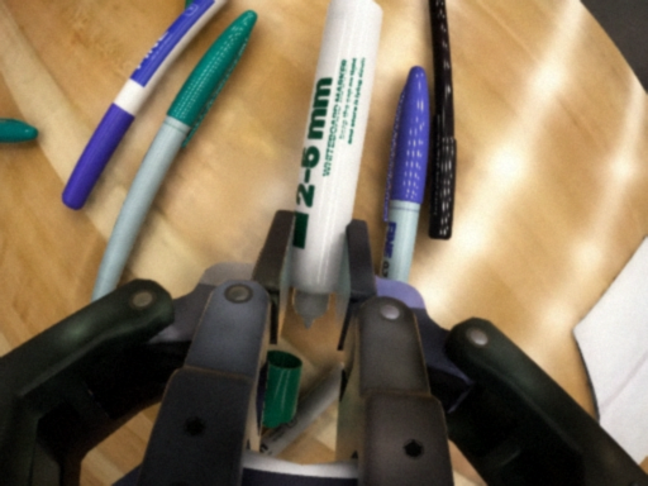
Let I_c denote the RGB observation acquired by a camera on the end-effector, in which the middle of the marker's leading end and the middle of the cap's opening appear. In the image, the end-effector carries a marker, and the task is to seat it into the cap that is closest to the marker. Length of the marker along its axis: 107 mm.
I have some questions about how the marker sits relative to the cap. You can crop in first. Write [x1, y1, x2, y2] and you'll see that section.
[190, 200, 450, 460]
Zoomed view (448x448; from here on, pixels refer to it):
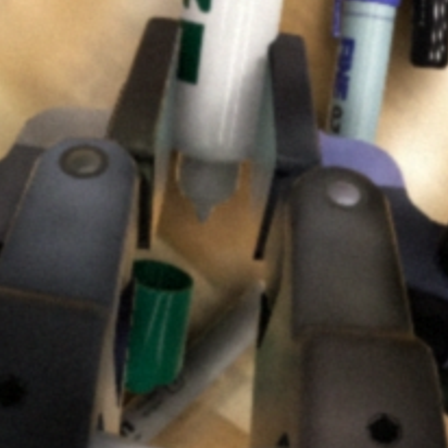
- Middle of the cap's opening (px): [158, 275]
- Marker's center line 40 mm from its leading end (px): [233, 15]
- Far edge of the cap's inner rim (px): [162, 262]
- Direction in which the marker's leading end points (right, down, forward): [-0.15, 0.97, 0.19]
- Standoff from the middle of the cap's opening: 14.9 mm
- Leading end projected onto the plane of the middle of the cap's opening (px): [184, 288]
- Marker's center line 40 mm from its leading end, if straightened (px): [252, 18]

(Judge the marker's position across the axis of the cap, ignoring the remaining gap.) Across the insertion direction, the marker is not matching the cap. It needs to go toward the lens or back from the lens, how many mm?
Back from the lens, 3.2 mm.

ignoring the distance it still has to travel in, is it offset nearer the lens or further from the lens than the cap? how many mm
nearer the lens, 3.2 mm

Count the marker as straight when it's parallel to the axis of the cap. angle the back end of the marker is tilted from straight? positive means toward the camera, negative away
+7.6°

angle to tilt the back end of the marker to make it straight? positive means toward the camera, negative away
-7.6°
